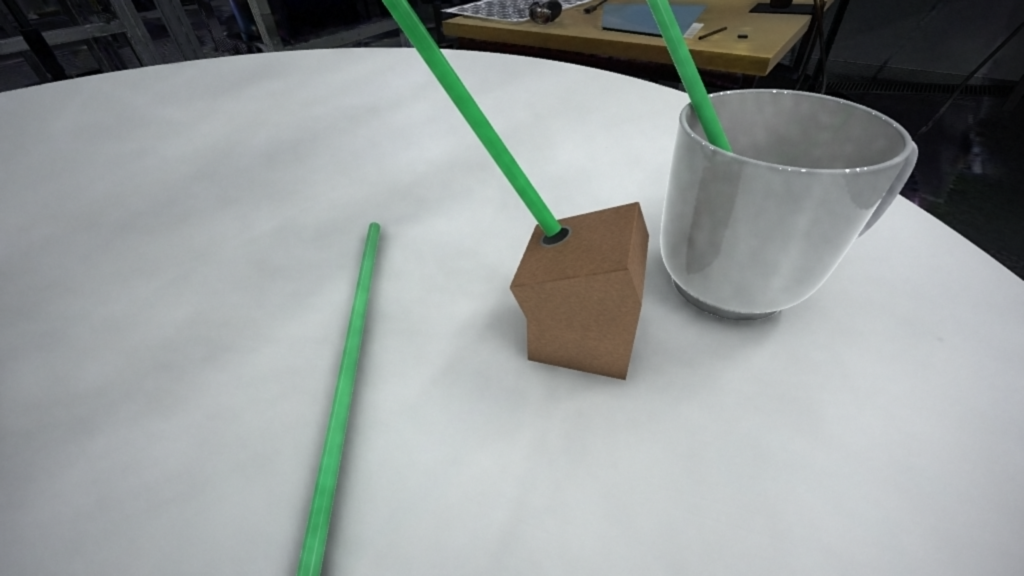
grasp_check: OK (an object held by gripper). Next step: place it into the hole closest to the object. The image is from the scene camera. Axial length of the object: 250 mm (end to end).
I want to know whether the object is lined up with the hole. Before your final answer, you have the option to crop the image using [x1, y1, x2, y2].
[510, 180, 610, 280]
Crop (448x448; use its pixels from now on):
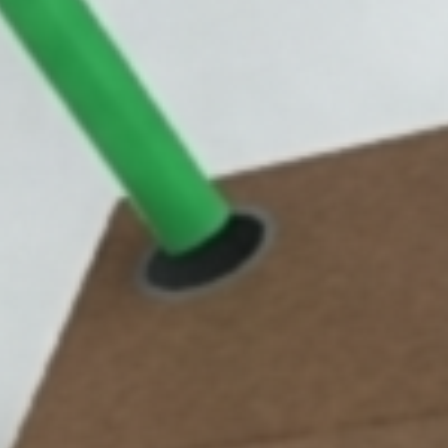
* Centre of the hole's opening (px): (204, 251)
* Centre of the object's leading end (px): (198, 231)
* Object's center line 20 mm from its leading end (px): (93, 77)
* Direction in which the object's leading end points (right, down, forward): [0.57, 0.75, 0.32]
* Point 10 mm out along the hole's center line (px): (170, 174)
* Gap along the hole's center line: 2.5 mm
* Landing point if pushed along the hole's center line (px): (206, 250)
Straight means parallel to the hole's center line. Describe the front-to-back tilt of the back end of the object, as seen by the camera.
Leaning away from the camera
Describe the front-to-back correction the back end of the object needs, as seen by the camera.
Leaning toward the camera
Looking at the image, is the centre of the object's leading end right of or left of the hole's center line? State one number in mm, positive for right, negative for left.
0.3
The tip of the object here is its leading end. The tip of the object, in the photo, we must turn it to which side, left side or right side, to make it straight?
left
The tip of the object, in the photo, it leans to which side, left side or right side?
right
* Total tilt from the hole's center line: 16°
